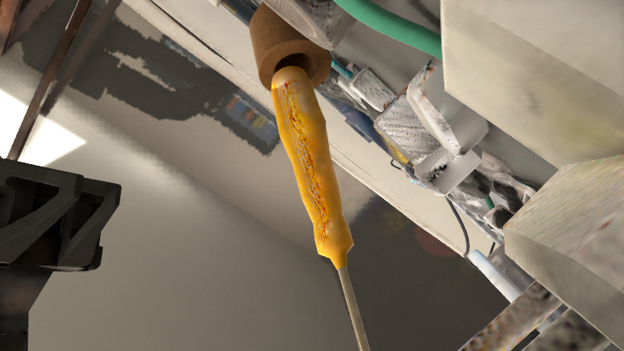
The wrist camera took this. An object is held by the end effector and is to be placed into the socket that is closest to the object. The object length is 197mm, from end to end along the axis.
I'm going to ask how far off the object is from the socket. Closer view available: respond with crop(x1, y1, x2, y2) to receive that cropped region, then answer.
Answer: crop(150, 20, 360, 230)
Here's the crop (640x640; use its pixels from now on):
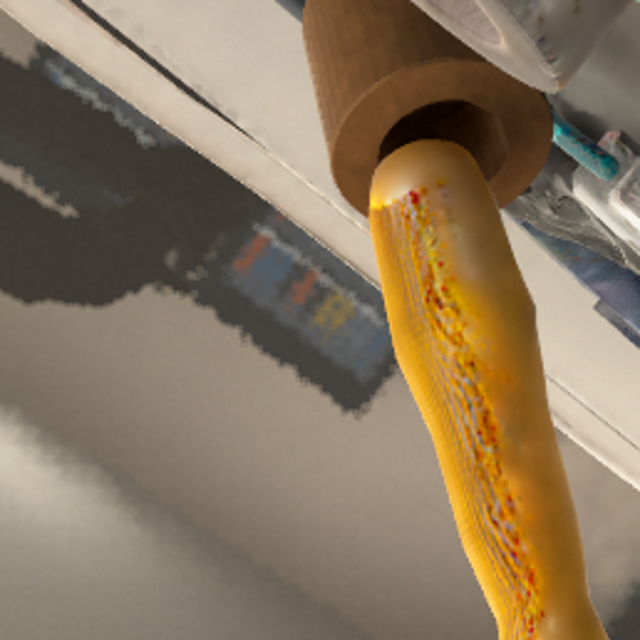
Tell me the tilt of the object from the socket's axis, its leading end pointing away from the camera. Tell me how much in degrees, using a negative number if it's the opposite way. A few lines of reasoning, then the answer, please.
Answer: If it were straight, the object would be seen about 46° from end-on
It's seen about 48° from end-on
Its rear end leans 48 - 46 = 2° away from the camera, so its leading end points towards the camera
Answer: -2
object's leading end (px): x=421, y=166
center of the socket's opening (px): x=444, y=153
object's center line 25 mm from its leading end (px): x=452, y=284
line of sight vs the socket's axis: 46 degrees
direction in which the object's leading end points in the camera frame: [-0.23, -0.87, 0.43]
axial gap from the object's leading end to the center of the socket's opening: 1.6 mm
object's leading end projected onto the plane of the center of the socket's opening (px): x=419, y=159
